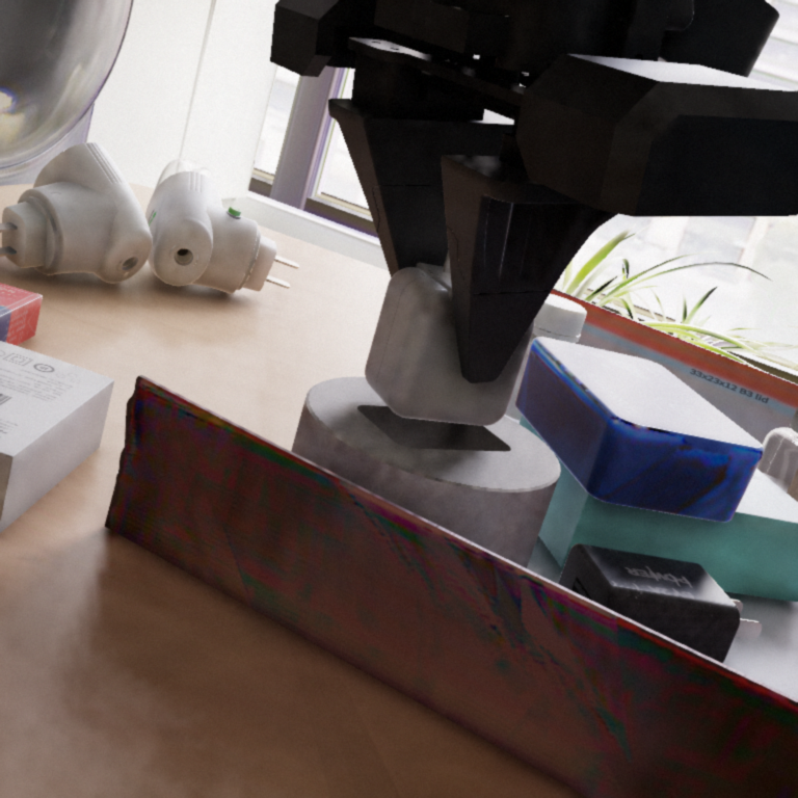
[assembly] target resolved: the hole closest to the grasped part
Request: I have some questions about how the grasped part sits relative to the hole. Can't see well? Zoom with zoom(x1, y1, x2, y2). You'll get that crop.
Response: zoom(280, 270, 550, 540)
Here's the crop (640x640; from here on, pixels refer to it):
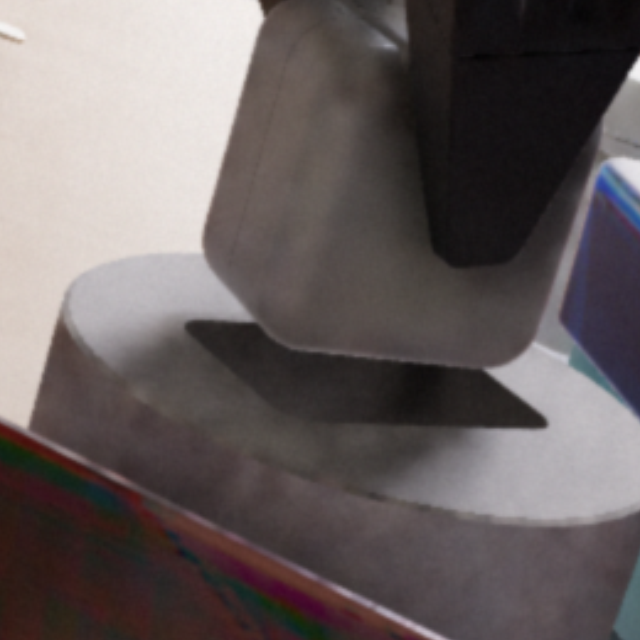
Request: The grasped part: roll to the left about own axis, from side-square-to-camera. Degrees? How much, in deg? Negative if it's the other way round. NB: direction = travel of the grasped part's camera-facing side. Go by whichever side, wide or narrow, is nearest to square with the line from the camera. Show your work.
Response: Across its leading end, its midline runs from (237, 313) to (470, 339)
Square to the camera, that would run from (229, 288) to (483, 365)
So it's rolled about 30° to the right
Answer: -30
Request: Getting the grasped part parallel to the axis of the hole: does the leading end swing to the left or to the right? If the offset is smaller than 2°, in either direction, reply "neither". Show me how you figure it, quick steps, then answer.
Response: Leading end at (356, 326)
20 mm back along its center line: (398, 188)
If it were straight, that would be at (399, 188)
The difference has a component of 0.7 px to the left
At about 7.61 px/mm, that's 0.7 / 7.61 = 0.1 mm
Its upper end leans asin(0.1 / 20) = 0° that way
Answer: neither
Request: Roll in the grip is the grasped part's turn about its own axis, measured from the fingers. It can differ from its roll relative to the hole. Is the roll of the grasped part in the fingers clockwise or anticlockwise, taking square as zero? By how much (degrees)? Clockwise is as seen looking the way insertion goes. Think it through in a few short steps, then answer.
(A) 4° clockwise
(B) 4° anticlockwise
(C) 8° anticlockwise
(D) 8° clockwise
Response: Across its leading end, its midline runs from (237, 313) to (470, 339)
Square in the fingers, that would run from (244, 320) to (461, 332)
So it's rolled about 8° clockwise
Answer: D
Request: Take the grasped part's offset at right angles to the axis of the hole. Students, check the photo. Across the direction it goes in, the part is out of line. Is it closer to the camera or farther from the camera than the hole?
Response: Farther
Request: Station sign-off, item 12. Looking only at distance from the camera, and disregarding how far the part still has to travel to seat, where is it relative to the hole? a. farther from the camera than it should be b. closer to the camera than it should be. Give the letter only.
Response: a
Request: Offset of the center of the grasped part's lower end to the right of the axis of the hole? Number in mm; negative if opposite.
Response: -3.3
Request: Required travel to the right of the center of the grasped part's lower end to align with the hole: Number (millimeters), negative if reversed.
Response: 3.3
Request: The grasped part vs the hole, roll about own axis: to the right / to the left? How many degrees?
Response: Left, 8°
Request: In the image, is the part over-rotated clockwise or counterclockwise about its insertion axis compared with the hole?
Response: clockwise
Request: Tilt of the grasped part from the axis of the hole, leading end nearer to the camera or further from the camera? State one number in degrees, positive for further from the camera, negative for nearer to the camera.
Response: 1
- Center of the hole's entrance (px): (367, 374)
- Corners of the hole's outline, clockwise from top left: (170, 317), (436, 333), (563, 430), (288, 421)
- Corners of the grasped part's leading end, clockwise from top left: (202, 274), (430, 301), (512, 379), (273, 354)
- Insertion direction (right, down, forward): [-0.27, 0.91, 0.31]
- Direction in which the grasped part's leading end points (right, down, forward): [-0.27, 0.91, 0.32]
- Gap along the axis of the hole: 3.4 mm
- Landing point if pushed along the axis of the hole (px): (349, 349)
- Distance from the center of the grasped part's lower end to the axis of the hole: 8.2 mm
